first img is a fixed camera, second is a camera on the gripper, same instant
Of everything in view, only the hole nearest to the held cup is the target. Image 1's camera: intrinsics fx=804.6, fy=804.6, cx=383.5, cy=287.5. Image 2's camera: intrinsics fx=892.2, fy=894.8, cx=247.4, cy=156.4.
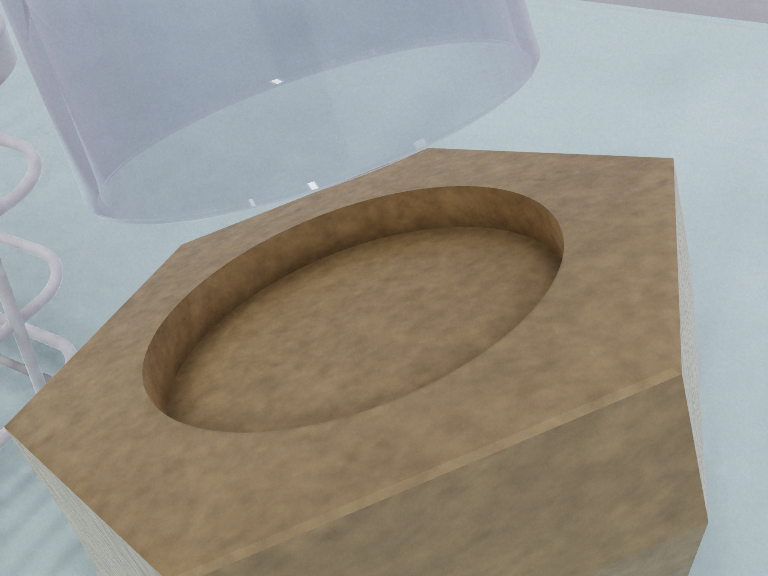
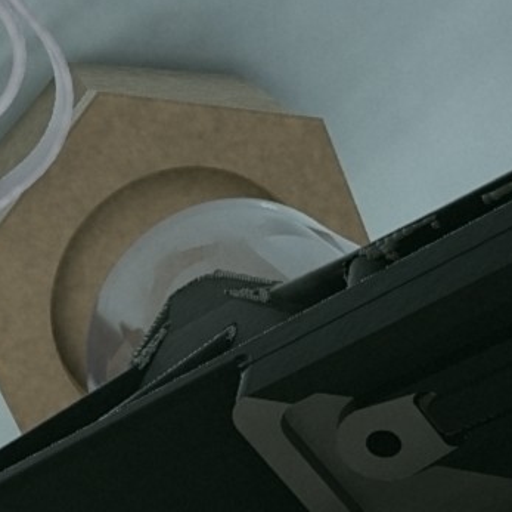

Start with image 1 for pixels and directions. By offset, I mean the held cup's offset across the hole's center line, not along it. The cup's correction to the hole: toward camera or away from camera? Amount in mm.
Away from camera, 2.7 mm.
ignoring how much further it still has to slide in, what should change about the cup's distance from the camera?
make it farther
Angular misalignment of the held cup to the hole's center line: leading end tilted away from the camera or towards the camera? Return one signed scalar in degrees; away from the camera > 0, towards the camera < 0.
-1
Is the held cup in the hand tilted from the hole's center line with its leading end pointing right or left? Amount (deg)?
Left, 1°
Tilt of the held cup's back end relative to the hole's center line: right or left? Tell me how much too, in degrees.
Right, 1°
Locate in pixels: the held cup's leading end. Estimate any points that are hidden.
[311, 121]
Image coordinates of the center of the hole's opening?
[346, 286]
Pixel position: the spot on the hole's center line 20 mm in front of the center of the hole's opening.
[311, 196]
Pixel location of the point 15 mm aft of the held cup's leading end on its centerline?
[282, 37]
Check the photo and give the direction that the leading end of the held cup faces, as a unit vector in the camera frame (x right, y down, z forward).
[0.29, 0.85, 0.43]
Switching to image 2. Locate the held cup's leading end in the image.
[233, 344]
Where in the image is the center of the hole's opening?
[191, 303]
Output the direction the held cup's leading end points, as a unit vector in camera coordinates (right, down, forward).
[-0.30, -0.07, 0.95]
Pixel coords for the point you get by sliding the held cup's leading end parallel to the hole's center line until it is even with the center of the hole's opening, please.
[205, 313]
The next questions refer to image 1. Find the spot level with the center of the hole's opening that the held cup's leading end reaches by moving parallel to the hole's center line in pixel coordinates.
[372, 282]
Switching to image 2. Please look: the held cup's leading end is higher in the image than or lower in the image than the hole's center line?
Lower
